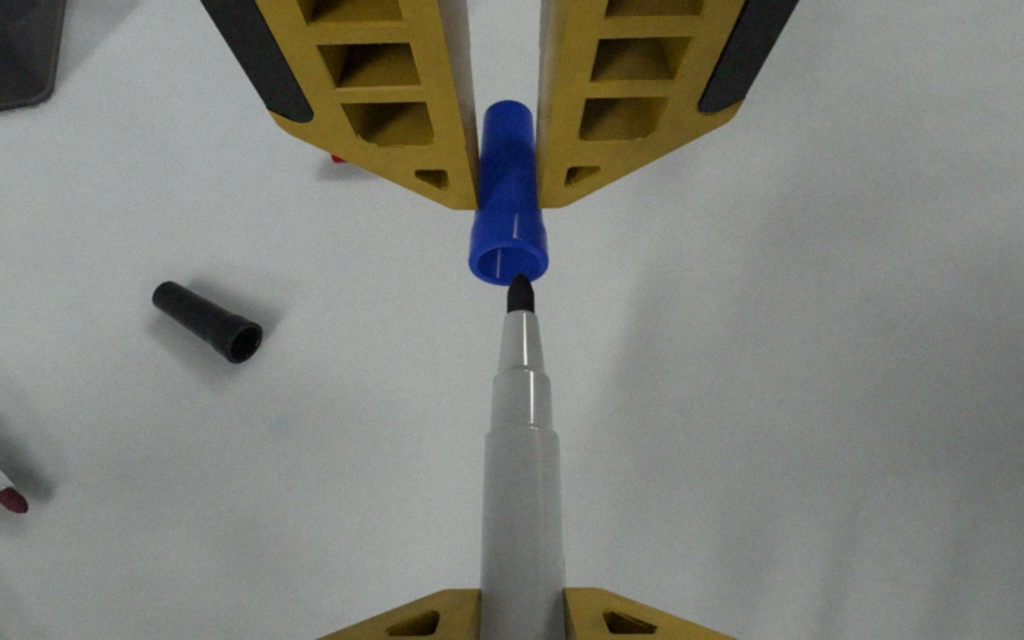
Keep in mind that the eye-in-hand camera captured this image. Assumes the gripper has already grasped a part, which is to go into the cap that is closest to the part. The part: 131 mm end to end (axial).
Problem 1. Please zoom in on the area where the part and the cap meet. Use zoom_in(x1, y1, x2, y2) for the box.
zoom_in(410, 200, 640, 430)
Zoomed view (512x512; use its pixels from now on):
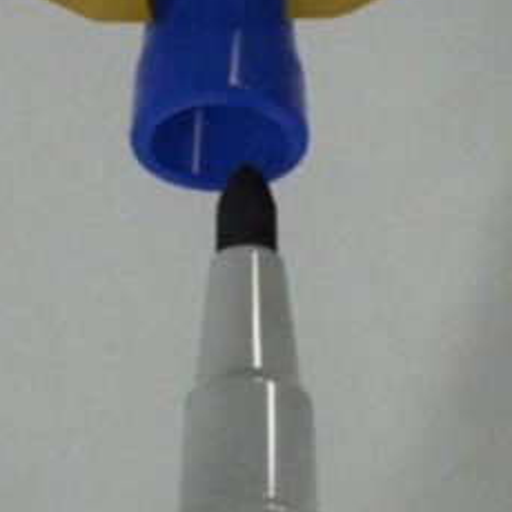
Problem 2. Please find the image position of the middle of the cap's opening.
(219, 145)
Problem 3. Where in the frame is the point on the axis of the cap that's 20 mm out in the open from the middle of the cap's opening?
(220, 381)
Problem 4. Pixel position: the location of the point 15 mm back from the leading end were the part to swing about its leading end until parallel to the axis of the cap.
(248, 340)
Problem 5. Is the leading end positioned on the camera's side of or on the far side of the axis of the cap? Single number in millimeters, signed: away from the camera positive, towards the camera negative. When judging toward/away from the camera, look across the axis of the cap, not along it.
0
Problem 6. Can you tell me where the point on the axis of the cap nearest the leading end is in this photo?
(219, 167)
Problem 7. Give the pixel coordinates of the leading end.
(246, 165)
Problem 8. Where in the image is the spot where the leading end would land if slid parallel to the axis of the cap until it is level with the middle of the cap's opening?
(245, 143)
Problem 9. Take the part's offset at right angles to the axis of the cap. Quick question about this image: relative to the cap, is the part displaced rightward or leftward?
It's displaced rightward.
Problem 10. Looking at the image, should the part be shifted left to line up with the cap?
Yes
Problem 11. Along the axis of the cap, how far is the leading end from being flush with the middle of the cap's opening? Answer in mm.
2 mm
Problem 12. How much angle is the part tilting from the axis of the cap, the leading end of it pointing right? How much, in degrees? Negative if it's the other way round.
0
